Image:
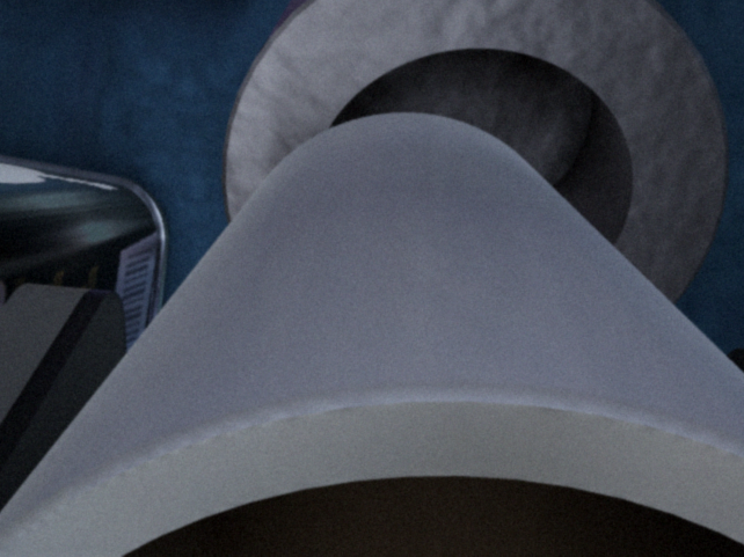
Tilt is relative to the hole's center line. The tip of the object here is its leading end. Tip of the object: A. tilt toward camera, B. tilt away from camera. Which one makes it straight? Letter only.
A
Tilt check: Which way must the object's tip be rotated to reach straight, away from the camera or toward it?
The tip must be rotated 14° toward the camera.
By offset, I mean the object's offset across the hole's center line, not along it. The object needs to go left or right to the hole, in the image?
Right
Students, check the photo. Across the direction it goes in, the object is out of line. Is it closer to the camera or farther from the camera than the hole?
Farther
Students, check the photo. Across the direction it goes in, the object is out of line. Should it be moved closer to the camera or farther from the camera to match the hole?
Closer
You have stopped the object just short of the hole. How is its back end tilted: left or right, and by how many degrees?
Right, 3°
